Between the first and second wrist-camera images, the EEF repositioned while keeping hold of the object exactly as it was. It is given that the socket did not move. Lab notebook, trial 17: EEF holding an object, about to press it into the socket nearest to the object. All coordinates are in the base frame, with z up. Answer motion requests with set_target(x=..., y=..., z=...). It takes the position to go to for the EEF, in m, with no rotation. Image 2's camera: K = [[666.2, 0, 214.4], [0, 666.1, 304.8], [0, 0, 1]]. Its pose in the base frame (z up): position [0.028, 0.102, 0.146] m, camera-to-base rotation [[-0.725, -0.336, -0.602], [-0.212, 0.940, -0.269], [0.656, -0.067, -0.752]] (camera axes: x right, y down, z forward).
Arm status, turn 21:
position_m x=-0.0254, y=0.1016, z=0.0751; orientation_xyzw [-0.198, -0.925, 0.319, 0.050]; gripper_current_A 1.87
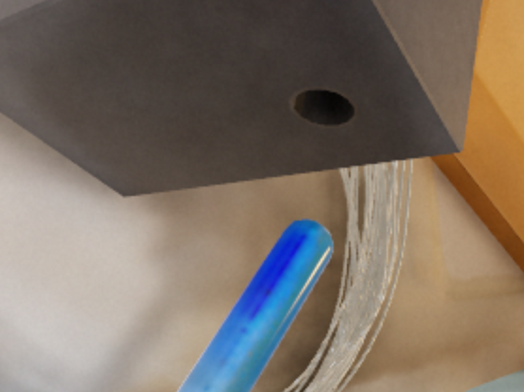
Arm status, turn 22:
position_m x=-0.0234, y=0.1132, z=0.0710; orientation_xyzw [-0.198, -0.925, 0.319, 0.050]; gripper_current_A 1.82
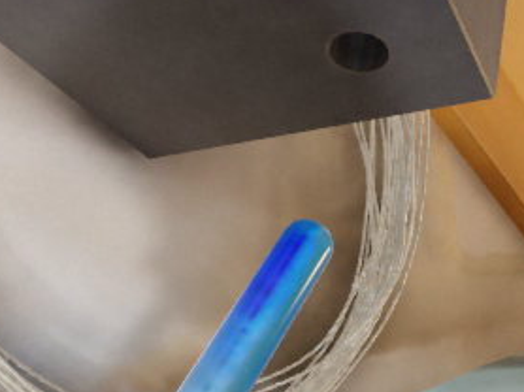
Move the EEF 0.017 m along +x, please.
set_target(x=-0.0064, y=0.1132, z=0.0710)

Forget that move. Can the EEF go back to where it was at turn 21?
set_target(x=-0.0254, y=0.1016, z=0.0751)

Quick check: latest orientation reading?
[-0.198, -0.925, 0.319, 0.050]
